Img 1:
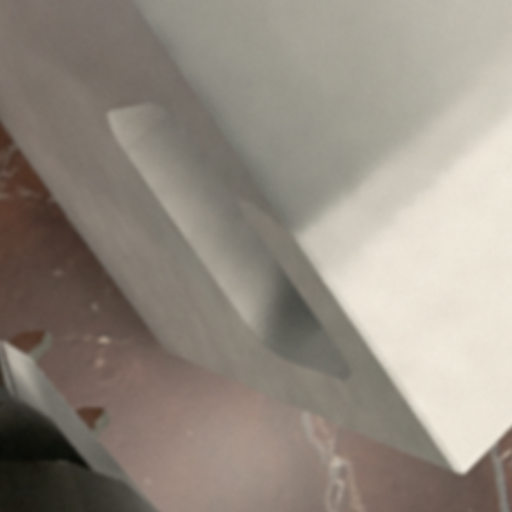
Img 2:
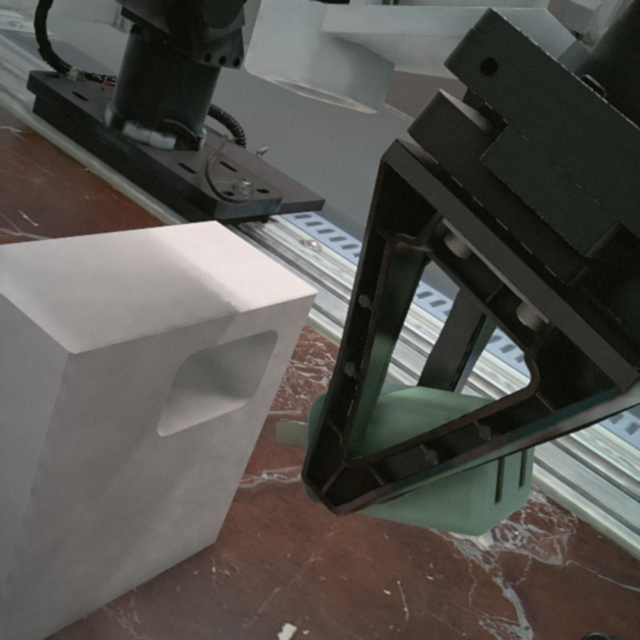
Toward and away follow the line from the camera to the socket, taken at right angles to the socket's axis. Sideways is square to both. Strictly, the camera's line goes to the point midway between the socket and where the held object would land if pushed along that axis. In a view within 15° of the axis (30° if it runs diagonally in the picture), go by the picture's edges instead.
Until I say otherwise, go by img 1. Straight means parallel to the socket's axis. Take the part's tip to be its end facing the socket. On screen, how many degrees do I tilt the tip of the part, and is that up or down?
11°, down
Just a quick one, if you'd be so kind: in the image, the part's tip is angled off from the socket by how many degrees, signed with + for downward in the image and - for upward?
-11°
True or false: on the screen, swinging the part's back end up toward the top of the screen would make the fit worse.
False
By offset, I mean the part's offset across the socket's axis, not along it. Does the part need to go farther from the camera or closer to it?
Farther from the camera, by 2.7 mm.
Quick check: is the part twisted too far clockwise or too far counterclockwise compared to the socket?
clockwise
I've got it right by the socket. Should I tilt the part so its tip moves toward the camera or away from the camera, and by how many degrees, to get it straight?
Tip toward the camera, 23°
